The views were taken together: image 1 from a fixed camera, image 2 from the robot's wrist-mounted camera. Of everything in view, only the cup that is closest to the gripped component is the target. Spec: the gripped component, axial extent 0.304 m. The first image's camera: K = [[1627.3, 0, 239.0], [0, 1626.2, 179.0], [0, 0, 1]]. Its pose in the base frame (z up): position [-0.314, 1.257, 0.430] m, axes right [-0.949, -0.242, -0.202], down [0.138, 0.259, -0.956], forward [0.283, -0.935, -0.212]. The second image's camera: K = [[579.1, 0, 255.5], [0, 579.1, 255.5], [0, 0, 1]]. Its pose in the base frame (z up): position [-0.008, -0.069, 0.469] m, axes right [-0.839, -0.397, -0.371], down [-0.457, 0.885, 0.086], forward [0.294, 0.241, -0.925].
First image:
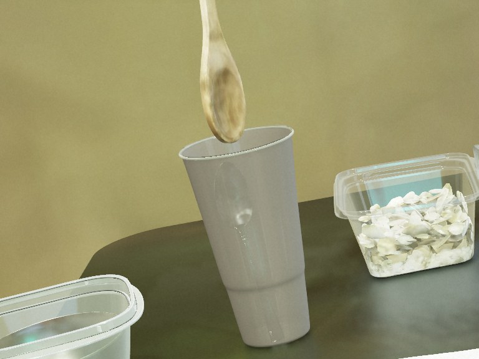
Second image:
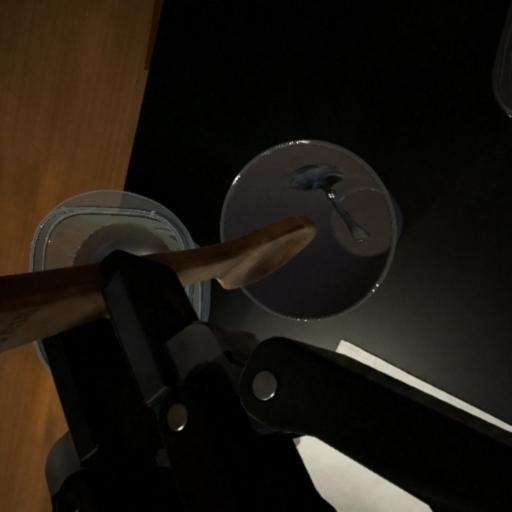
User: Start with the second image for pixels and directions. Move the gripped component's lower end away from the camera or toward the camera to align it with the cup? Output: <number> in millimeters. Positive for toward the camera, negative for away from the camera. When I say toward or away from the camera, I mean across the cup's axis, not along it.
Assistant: 7.0

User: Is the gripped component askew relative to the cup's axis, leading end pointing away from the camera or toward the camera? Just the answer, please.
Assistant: Away

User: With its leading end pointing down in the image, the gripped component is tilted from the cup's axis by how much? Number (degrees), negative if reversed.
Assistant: 0

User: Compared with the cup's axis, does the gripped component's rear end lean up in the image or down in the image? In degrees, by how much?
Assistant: 0 degrees

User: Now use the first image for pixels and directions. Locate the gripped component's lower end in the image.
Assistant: (231, 142)

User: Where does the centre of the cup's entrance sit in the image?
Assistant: (235, 140)

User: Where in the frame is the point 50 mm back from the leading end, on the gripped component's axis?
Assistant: (222, 83)

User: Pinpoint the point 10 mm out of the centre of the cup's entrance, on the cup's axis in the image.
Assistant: (233, 129)

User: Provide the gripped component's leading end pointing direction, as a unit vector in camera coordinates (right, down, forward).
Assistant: [0.14, 0.97, 0.19]

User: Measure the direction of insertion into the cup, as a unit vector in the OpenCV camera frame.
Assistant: [0.20, 0.96, 0.21]

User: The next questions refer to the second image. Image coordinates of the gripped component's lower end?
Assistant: (292, 249)

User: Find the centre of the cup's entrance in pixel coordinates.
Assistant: (302, 231)

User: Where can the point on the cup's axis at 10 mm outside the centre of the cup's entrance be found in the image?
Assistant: (296, 232)

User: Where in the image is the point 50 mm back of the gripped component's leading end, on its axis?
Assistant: (264, 256)

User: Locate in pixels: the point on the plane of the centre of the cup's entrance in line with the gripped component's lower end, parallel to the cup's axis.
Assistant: (293, 249)

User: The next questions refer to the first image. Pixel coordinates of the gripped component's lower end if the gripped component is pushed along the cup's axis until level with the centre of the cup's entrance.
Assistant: (231, 144)
